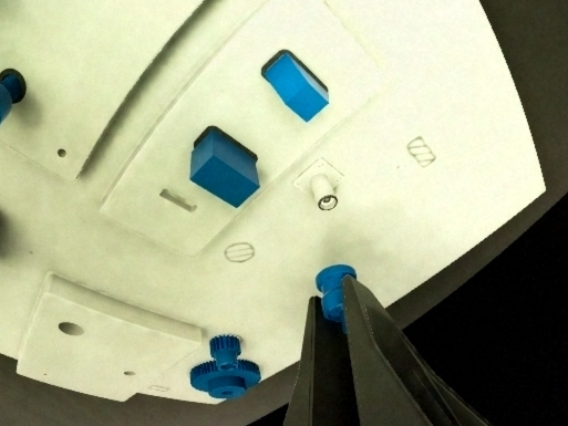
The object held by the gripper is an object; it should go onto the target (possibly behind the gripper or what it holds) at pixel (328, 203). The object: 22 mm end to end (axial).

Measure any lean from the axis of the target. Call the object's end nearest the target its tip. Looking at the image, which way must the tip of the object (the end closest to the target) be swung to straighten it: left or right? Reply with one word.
left
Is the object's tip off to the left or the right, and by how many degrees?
The right, 5.1°
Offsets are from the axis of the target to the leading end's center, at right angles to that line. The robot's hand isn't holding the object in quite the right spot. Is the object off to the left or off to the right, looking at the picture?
It's off to the left.
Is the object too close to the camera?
No.
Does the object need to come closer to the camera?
Yes.
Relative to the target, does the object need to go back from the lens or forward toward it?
Forward toward the lens, 2 mm.
